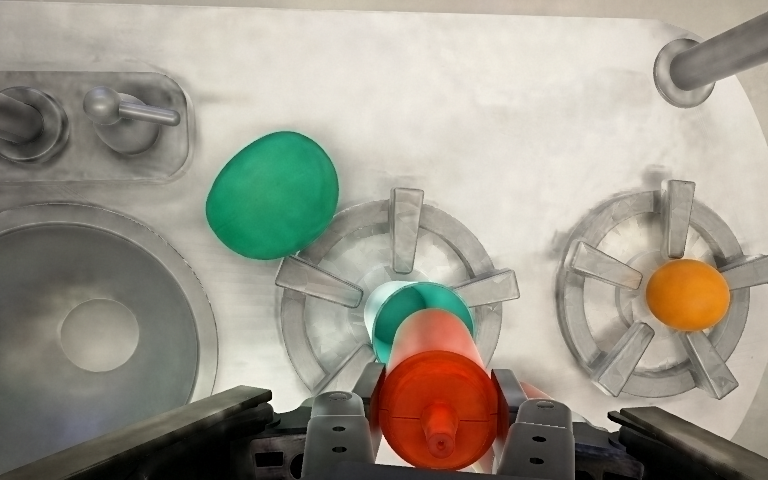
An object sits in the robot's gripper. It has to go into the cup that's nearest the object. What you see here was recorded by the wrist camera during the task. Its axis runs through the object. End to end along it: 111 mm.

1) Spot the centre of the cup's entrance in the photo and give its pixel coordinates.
x=424, y=335
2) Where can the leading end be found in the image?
x=432, y=347
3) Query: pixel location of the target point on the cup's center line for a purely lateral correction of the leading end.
x=430, y=339
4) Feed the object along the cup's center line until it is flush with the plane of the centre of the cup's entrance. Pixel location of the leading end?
x=427, y=342
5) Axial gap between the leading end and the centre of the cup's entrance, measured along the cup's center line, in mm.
10.3 mm
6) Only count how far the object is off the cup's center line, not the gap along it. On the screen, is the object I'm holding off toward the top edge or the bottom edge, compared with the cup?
bottom
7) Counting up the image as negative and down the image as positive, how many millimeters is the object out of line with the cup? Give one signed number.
+3.6 mm
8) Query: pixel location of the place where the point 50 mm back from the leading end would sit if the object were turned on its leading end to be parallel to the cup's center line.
x=469, y=376
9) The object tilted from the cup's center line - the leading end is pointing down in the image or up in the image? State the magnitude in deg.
Up, 1°
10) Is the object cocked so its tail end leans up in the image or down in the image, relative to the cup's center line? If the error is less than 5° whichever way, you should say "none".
none
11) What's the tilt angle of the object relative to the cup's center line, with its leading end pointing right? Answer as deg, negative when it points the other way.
14
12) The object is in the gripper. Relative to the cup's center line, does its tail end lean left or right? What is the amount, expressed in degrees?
Left, 14°
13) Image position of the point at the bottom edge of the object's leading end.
x=432, y=386
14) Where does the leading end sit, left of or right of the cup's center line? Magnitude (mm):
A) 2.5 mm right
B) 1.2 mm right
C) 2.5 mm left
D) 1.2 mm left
B
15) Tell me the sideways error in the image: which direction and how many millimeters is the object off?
Right, 1.2 mm
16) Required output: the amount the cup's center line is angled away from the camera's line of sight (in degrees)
17°
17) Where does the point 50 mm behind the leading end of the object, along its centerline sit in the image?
x=435, y=378
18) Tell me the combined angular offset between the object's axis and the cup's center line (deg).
14°
